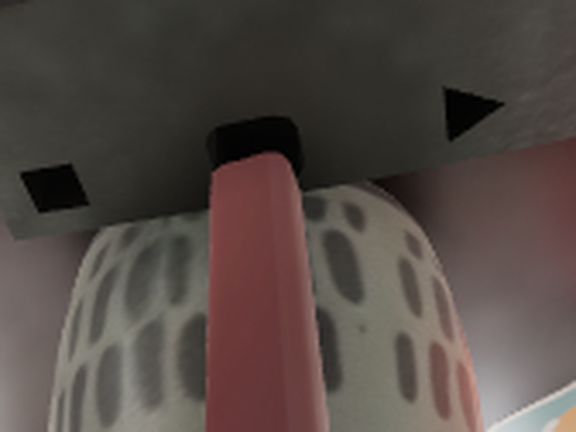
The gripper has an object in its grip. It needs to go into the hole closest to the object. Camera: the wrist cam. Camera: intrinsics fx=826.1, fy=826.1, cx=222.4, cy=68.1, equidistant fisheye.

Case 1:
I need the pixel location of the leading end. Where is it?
(255, 187)
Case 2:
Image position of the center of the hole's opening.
(255, 153)
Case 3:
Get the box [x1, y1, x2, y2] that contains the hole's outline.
[206, 115, 304, 188]
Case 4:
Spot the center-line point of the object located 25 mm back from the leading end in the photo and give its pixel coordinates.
(259, 267)
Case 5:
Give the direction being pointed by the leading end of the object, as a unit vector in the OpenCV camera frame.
[0.00, -0.45, 0.89]
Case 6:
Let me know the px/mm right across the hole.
5.0
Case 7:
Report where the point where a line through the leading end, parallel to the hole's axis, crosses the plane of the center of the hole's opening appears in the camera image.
(255, 180)
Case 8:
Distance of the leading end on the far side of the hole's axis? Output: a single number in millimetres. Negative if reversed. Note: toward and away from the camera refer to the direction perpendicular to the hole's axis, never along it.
7.1
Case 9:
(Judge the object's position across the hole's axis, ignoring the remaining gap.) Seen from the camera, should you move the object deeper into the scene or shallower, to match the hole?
Shallower
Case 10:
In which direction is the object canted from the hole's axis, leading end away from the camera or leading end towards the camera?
Away
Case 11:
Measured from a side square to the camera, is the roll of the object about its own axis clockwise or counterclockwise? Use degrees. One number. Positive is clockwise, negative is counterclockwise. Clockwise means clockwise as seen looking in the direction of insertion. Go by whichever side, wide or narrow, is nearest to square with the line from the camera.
-16
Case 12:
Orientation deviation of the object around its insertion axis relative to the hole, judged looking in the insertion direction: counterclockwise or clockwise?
counterclockwise
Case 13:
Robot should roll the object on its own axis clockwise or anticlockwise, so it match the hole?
clockwise
